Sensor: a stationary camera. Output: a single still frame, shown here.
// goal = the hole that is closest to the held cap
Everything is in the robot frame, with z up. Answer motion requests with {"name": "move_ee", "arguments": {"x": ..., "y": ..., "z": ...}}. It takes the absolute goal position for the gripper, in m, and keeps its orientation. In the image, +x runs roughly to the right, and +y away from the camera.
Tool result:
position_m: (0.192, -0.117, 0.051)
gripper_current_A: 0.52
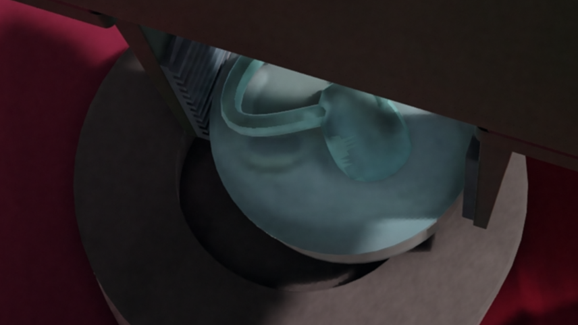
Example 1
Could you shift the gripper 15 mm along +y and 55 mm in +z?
{"name": "move_ee", "arguments": {"x": 0.192, "y": -0.102, "z": 0.106}}
